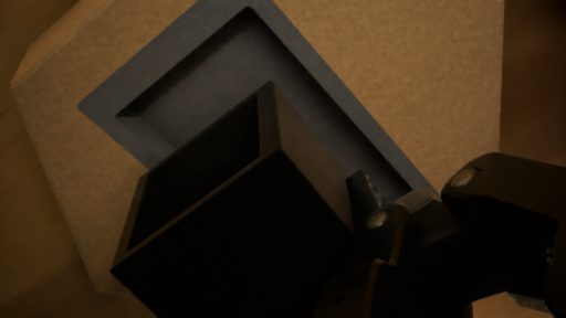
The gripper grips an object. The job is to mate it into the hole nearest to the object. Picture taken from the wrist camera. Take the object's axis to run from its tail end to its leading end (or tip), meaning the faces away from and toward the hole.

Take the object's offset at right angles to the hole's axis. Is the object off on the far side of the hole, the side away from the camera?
Yes
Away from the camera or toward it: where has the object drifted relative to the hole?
Away from it
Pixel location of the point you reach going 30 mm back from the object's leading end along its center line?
[305, 301]
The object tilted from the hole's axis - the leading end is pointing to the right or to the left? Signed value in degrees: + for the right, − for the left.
1
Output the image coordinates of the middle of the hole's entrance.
[278, 161]
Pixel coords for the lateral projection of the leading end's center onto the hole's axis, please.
[285, 202]
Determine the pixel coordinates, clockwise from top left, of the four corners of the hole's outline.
[112, 116], [248, 4], [423, 201], [301, 280]
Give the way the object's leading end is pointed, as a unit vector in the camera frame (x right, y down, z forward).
[-0.07, -0.42, 0.90]
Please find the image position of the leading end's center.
[295, 235]
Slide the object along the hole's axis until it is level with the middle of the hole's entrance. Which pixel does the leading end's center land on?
[287, 193]
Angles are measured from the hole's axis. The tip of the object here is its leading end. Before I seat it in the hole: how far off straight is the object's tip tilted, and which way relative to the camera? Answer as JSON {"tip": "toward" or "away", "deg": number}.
{"tip": "away", "deg": 9}
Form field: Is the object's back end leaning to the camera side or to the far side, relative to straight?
The back end leans 9° to the camera side.
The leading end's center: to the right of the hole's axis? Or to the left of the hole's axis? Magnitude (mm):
right, 1 mm
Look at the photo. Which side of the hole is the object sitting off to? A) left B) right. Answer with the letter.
B
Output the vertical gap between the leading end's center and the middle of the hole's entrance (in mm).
20 mm
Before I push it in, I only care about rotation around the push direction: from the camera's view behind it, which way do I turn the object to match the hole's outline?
Counterclockwise
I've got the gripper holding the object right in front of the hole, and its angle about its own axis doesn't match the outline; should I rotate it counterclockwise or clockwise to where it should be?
Rotate it 3° counterclockwise.
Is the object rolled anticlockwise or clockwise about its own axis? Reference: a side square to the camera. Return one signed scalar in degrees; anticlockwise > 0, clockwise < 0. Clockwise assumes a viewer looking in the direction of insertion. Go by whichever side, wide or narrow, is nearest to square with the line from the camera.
28
